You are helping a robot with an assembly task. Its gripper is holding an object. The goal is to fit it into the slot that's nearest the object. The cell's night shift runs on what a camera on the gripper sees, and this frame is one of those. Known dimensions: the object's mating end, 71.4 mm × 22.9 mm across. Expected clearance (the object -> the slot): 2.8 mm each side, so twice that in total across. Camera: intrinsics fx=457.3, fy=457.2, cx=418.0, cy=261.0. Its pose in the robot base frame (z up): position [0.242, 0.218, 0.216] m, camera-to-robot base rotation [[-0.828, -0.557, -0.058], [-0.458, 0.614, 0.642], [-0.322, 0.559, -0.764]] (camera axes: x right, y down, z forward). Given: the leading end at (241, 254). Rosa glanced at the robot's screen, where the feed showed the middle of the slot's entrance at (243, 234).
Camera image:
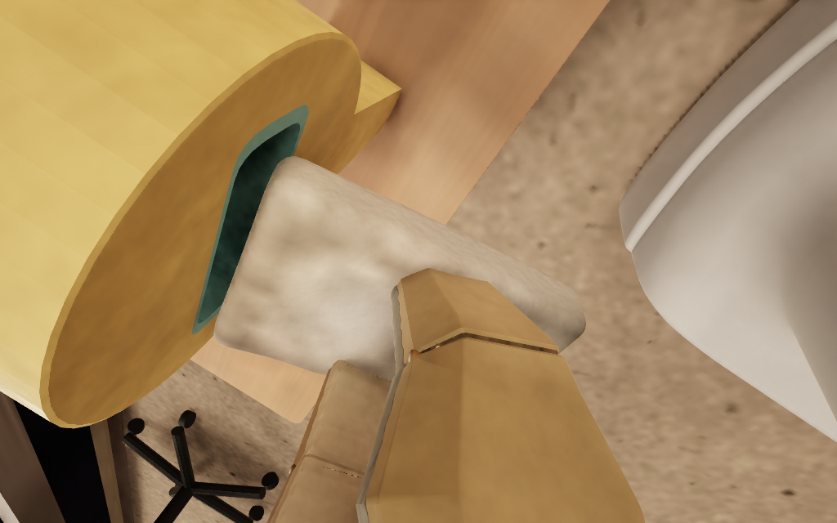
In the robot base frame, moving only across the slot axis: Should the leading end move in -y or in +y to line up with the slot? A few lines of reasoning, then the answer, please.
Move down in the image ≈ -5.2 mm, along [0.00, 0.64, 0.77]
Move away from the camera ≈ 0.1 mm, along [0.00, 0.77, -0.64]
y: -5.2 × 0.64 + 0.1 × 0.77 = -3.3 mm
So: -y

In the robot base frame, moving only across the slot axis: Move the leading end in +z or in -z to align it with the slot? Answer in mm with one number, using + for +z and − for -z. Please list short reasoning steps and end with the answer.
Move down in the image ≈ -5.2 mm, along [0.00, 0.64, 0.77]
Move away from the camera ≈ 0.1 mm, along [0.00, 0.77, -0.64]
z: -5.2 × 0.77 + 0.1 × -0.64 = -4.1 mm
So: -4.1

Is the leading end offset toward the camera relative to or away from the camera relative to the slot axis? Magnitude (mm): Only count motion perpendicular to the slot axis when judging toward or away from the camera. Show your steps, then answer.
Leading end at (241, 254), slot at (243, 234)
Gap along the axis ≈ 2.8 mm
Pushed straight in, it lands at (233, 248)
Its miss has a component of 0.1 px toward the camera
Scale that way ≈ 0.95 px/mm
Offset = 0.1 / 0.95 = 0.1 mm
So: toward, 0.1 mm

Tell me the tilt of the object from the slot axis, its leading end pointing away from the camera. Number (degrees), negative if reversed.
-13

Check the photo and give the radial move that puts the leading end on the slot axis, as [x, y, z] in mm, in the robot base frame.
[0.0, -3.3, -4.1]

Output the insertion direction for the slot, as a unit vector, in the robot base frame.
[1.00, 0.00, 0.00]

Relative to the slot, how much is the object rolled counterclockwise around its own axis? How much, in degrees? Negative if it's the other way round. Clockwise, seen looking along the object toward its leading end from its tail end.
-4

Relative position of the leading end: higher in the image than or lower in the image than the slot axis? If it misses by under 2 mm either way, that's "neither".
lower

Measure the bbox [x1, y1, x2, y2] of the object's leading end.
[210, 157, 278, 332]

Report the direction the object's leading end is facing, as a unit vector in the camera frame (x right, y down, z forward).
[-0.88, -0.36, -0.32]

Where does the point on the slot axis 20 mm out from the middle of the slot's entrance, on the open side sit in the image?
(299, 271)

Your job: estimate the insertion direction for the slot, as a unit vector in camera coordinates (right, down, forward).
[-0.83, -0.56, -0.06]
